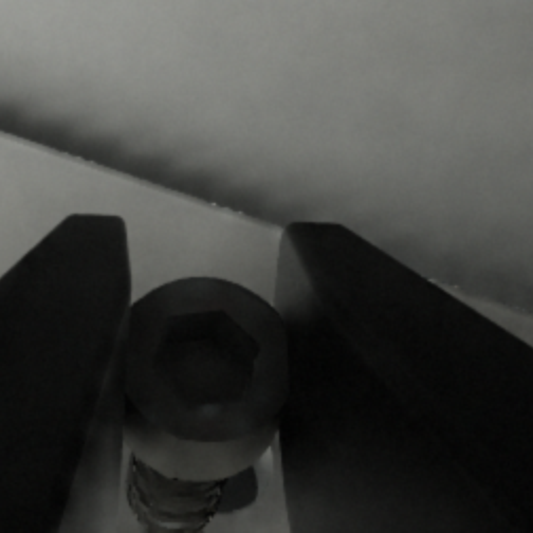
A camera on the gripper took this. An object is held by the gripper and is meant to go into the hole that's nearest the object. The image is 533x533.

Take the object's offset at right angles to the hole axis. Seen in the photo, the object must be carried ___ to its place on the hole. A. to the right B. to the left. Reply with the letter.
A
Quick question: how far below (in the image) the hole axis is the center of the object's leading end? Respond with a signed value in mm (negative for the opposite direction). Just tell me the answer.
4
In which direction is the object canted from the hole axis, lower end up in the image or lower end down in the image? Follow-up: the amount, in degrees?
9° down
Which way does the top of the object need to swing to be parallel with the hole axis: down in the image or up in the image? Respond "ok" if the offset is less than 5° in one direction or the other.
Down
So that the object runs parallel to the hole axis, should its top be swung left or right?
Left
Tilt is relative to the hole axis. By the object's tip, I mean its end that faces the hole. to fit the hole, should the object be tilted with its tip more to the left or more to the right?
right
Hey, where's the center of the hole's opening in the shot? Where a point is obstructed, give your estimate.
(220, 460)
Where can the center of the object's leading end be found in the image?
(172, 491)
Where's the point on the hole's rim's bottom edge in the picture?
(223, 511)
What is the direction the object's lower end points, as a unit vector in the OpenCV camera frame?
[-0.01, 0.51, 0.86]
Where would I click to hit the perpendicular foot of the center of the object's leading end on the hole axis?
(227, 443)
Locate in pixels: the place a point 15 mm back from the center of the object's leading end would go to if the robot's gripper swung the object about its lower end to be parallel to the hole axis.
(179, 459)
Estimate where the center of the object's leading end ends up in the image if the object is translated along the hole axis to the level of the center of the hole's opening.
(169, 505)
